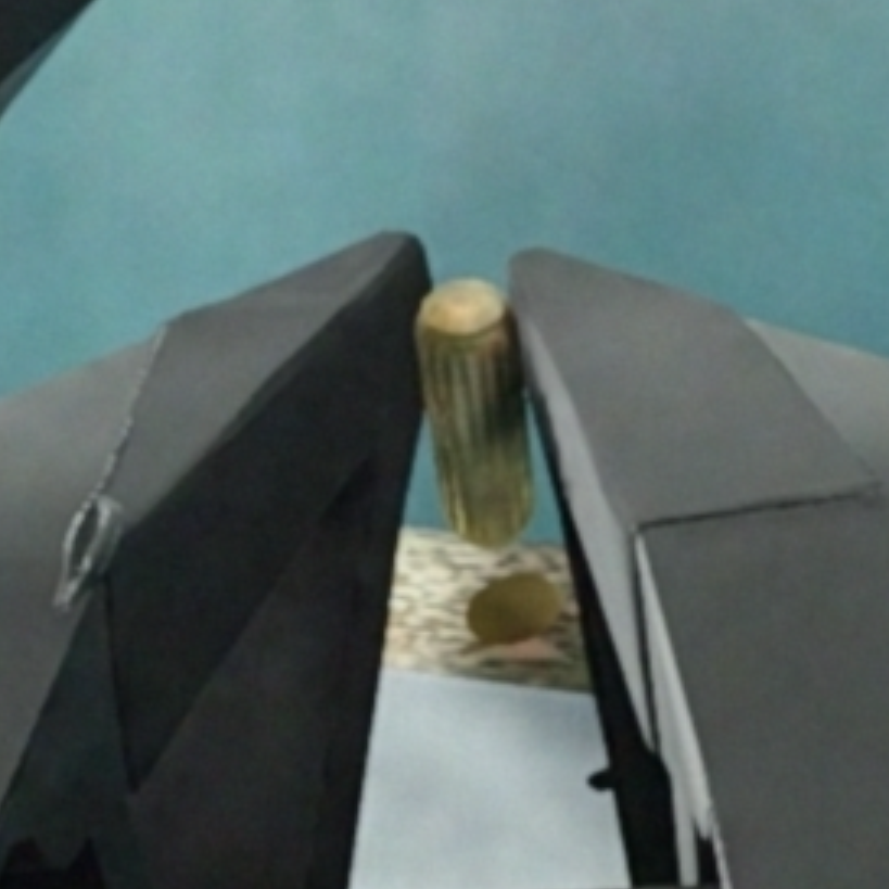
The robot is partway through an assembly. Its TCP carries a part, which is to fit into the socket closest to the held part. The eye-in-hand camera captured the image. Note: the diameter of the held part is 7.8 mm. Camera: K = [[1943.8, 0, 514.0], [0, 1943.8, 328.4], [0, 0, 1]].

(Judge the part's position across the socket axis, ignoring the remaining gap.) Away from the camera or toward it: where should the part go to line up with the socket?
Toward it
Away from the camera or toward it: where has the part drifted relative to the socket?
Away from it
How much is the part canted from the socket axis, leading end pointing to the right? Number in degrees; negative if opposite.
-8
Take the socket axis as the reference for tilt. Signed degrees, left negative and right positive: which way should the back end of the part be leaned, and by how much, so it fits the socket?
-8°
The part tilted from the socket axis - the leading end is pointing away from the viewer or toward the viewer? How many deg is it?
away, 9°
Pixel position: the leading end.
[491, 523]
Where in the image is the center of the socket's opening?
[513, 609]
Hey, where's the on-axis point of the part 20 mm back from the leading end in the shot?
[469, 349]
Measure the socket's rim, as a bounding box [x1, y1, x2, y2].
[464, 573, 561, 646]
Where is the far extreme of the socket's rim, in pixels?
[502, 577]
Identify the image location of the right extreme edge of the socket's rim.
[560, 592]
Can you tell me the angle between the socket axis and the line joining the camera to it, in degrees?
47°
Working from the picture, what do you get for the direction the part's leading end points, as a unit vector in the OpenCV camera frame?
[0.08, 0.72, 0.68]
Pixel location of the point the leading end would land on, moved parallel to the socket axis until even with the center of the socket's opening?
[502, 556]
